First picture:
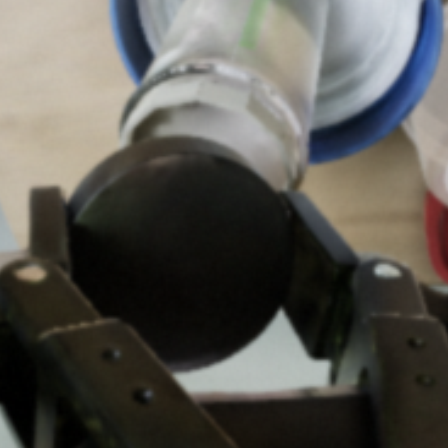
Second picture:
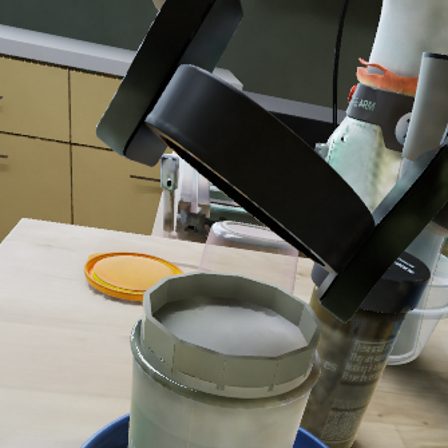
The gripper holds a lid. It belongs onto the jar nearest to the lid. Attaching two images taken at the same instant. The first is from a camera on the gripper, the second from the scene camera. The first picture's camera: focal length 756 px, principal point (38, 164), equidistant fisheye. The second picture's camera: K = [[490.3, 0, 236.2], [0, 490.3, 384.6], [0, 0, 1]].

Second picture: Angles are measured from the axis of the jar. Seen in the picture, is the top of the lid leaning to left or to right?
right
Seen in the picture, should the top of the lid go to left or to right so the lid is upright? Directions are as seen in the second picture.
left
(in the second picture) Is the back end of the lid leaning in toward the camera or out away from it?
away
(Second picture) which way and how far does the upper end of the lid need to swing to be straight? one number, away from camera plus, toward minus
-19°
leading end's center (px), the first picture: (170, 247)
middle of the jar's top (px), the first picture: (202, 174)
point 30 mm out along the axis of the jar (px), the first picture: (172, 260)
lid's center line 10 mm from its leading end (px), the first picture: (180, 267)
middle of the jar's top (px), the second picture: (233, 309)
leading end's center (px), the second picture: (245, 204)
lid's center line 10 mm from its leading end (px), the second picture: (274, 163)
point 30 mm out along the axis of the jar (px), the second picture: (258, 181)
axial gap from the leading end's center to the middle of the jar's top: 25.1 mm
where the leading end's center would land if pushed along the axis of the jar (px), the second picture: (226, 309)
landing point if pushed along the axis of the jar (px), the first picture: (195, 176)
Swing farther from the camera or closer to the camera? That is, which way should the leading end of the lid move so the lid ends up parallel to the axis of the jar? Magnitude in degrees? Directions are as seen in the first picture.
closer, 26°
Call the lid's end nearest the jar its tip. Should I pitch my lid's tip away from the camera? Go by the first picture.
No.
